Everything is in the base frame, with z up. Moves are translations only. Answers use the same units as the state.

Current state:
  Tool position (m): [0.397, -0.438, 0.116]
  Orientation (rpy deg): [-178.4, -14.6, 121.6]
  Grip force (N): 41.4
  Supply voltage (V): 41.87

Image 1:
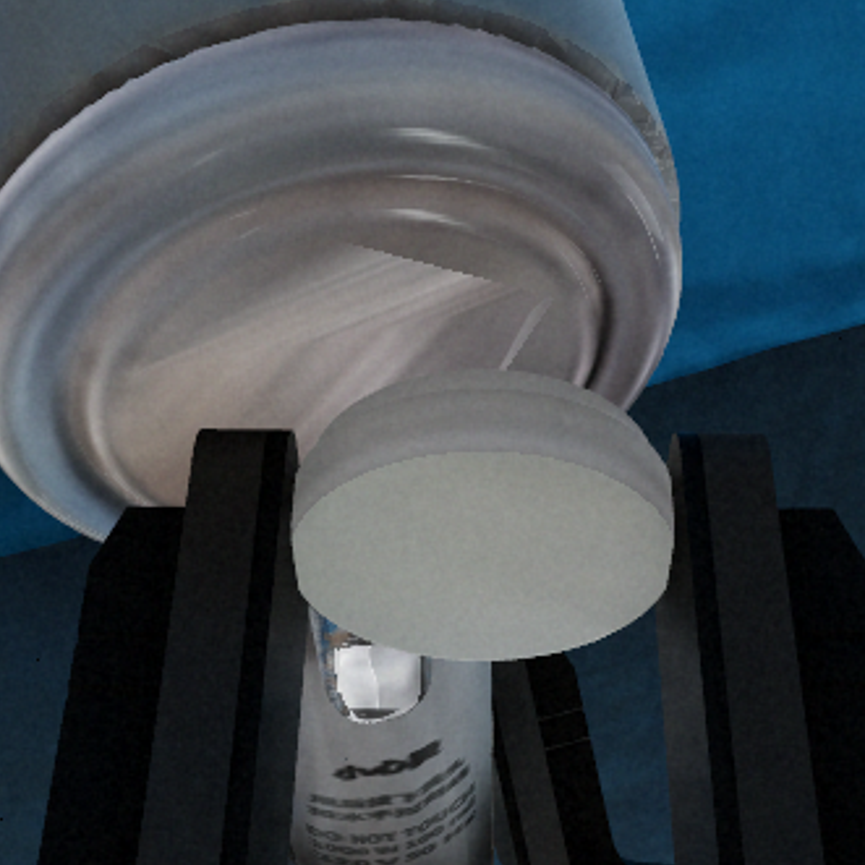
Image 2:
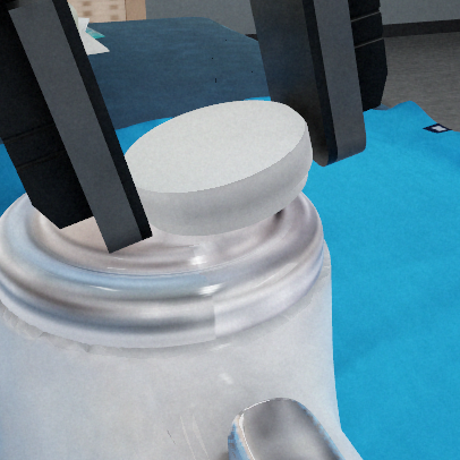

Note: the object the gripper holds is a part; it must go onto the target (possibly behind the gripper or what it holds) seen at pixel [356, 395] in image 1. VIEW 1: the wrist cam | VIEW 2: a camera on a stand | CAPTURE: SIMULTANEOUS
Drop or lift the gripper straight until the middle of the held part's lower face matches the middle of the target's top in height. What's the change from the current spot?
[0.000, 0.000, -0.005]
